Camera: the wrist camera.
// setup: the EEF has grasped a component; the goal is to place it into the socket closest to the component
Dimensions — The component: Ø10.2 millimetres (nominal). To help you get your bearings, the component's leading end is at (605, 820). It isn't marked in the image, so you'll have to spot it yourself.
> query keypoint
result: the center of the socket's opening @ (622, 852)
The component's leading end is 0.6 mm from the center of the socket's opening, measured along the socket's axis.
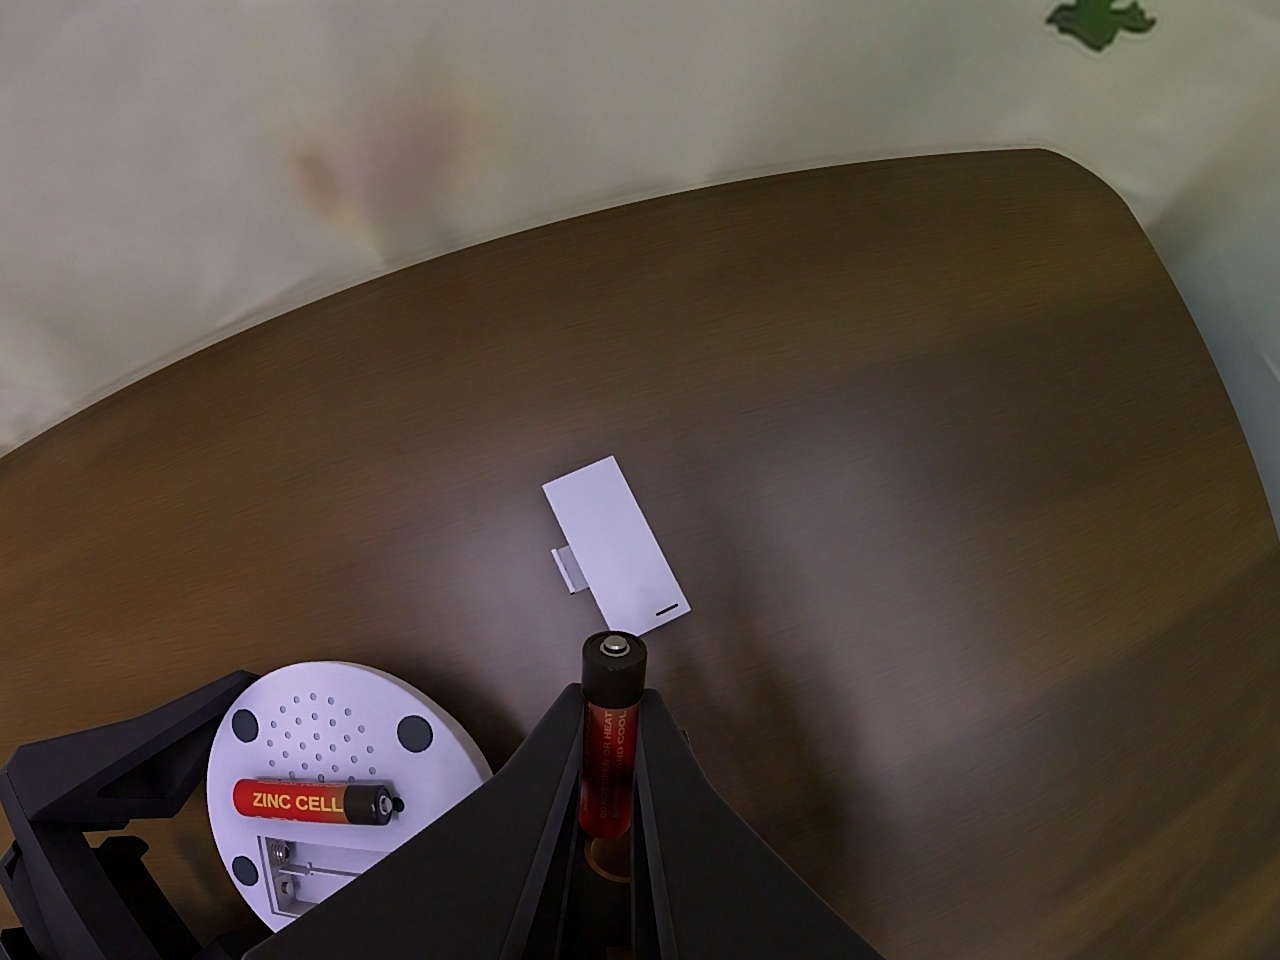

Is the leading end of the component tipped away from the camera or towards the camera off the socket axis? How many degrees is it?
2 deg away
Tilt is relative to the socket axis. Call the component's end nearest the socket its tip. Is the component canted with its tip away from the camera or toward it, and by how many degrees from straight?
Tip away from the camera, 2°
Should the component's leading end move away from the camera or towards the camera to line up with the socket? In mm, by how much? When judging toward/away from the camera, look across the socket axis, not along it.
6.4 mm towards
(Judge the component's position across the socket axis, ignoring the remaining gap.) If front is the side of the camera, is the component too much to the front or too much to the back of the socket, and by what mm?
Too much to the back, 6.4 mm.
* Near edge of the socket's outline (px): (617, 876)
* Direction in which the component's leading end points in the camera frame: [-0.07, 0.94, 0.35]
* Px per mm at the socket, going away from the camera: 4.0
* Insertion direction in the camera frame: [-0.17, 0.93, 0.32]
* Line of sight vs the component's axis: 39 deg
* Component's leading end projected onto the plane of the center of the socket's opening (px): (604, 822)
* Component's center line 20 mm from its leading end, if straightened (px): (620, 751)
